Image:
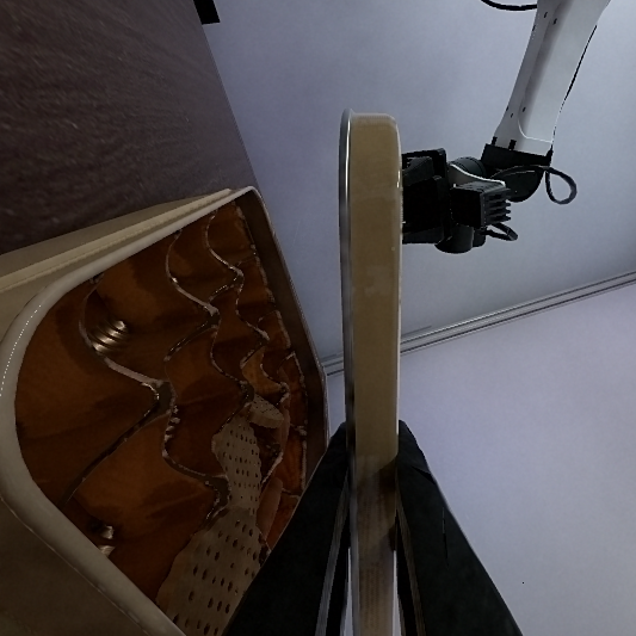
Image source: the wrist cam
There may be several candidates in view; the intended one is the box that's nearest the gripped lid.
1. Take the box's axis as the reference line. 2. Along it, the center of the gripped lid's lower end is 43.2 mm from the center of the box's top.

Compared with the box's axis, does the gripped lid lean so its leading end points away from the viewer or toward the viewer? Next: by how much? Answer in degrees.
1° away
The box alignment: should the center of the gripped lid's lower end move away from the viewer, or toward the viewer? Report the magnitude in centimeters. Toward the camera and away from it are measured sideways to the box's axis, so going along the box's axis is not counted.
0.6 cm toward
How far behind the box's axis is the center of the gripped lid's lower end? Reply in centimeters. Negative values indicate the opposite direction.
0.6
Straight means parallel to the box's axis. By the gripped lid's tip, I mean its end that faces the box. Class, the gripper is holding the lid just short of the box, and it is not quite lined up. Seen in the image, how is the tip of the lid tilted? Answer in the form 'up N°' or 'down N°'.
up 15°
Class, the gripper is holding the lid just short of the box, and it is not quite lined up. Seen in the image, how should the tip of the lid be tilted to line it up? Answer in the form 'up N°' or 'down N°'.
down 15°
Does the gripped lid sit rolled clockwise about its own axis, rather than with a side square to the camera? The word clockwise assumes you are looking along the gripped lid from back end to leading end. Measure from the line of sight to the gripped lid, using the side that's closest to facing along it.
no
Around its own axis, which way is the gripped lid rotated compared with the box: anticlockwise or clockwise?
clockwise
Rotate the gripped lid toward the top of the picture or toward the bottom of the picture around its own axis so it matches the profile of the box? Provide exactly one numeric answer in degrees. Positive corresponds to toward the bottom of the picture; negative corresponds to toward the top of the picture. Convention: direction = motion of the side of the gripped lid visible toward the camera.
7
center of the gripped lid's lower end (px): (360, 325)
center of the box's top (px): (285, 382)
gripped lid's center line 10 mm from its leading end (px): (377, 324)
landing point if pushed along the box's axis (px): (282, 347)
